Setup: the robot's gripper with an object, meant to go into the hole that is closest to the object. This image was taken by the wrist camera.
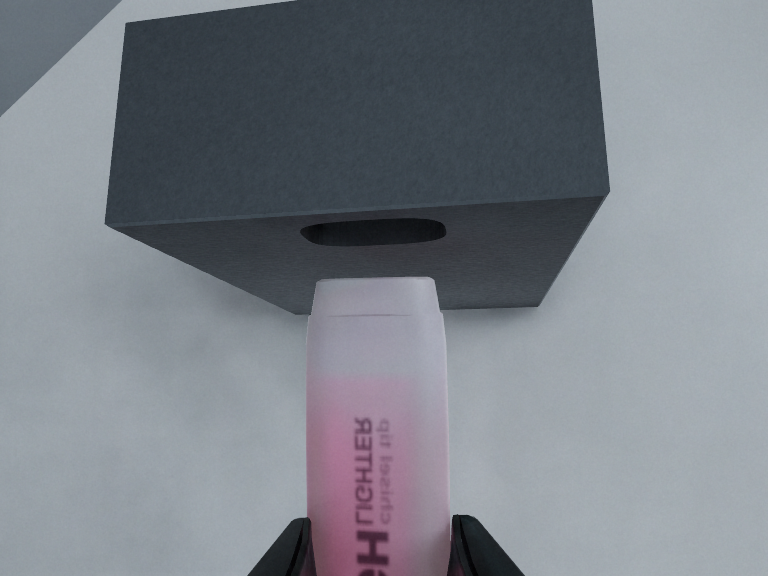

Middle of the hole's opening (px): (373, 233)
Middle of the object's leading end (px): (375, 278)
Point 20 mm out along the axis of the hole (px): (373, 342)
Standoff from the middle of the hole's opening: 9.2 mm
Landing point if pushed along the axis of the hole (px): (375, 227)
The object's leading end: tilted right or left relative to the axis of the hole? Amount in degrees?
Left, 1°
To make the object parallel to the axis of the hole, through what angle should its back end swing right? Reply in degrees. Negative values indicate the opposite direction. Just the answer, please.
-1
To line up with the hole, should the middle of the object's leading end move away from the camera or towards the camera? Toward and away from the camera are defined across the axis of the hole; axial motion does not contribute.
Away
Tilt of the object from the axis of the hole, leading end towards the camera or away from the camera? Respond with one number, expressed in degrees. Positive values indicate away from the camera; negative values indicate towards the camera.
-11
